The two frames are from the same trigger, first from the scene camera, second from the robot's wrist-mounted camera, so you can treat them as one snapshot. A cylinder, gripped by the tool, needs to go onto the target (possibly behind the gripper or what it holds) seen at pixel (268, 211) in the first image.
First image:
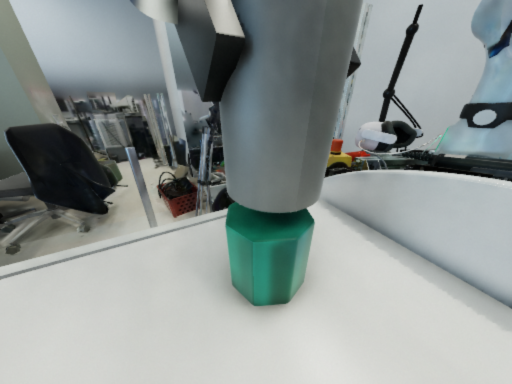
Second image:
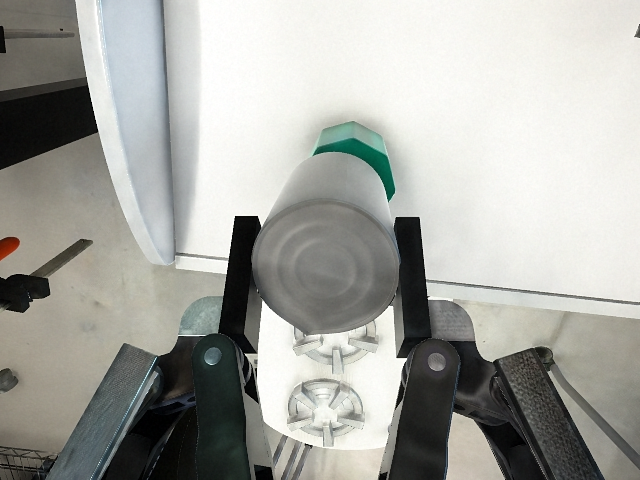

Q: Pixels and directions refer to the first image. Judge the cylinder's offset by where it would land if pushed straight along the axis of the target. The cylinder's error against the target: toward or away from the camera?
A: Away
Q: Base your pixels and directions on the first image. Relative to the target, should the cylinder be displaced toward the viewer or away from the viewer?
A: Toward the viewer
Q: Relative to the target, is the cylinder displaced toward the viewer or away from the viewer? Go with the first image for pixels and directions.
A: Away from the viewer
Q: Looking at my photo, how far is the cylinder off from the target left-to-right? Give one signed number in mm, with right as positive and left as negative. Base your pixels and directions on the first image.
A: +1.6 mm
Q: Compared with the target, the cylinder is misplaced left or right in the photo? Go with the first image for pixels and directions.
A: Right
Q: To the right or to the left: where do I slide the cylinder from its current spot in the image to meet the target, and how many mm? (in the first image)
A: To the left, 1.6 mm
